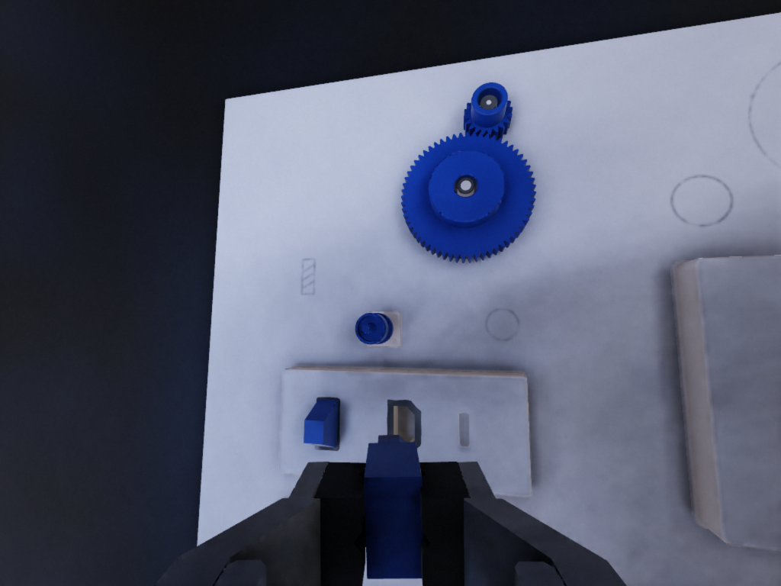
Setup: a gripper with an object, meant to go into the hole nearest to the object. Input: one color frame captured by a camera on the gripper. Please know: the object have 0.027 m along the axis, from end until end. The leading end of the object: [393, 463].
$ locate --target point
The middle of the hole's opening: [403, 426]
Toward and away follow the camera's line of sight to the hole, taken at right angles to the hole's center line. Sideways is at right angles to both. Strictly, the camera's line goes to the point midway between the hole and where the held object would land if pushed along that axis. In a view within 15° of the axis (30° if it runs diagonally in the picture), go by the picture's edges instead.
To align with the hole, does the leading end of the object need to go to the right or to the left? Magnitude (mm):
Left, 3.0 mm
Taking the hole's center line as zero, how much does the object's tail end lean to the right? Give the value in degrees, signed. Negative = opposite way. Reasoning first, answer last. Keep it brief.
Leading end at [393, 463]
20 mm back along its center line: [393, 507]
If it were straight, that would be at [376, 497]
The difference has a component of 20.0 px to the right
At about 4.59 px/mm, that's 20.0 / 4.59 = 4.4 mm
Its tail end leans asin(4.4 / 20) = 13° that way, so its leading end points to the left
=> +13
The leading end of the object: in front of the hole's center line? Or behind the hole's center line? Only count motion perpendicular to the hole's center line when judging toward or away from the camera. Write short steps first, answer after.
Leading end at [393, 463], hole at [403, 426]
Gap along the axis ≈ 58.4 mm
Pushed straight in, it lands at [418, 414]
Its miss has a component of 18.5 px toward the viewer
Scale that way ≈ 2.18 px/mm
Offset = 18.5 / 2.18 = 8.5 mm
=> In front
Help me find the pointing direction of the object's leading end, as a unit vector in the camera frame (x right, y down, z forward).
[0.01, 0.01, 1.00]
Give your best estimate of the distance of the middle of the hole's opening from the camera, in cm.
16.6 cm
